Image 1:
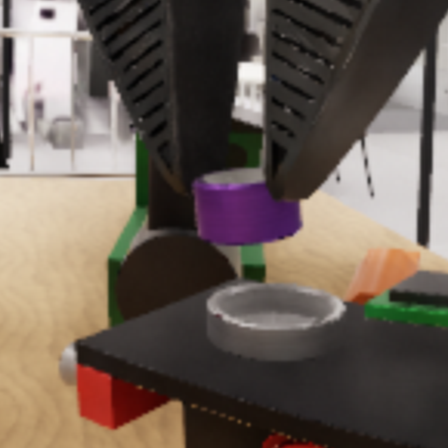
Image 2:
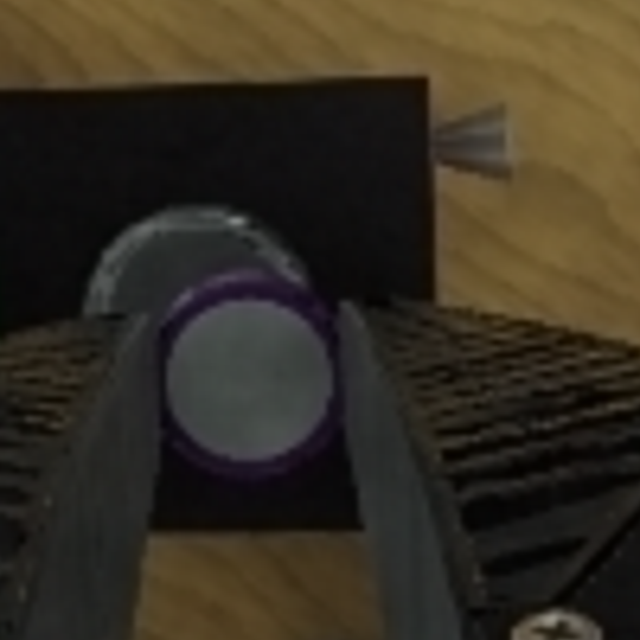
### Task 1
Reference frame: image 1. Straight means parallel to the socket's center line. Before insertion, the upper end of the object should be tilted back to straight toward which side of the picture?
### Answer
Right
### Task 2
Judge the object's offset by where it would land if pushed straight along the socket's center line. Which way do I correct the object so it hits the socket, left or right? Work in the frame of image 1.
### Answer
right
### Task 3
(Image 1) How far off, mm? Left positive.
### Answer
4.4 mm
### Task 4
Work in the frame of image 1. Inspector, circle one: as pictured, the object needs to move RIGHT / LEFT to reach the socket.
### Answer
Right
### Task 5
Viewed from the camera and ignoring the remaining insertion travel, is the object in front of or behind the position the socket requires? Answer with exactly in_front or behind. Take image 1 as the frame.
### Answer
behind
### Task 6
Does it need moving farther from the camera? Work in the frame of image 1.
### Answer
No.
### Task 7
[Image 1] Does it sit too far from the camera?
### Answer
Yes.
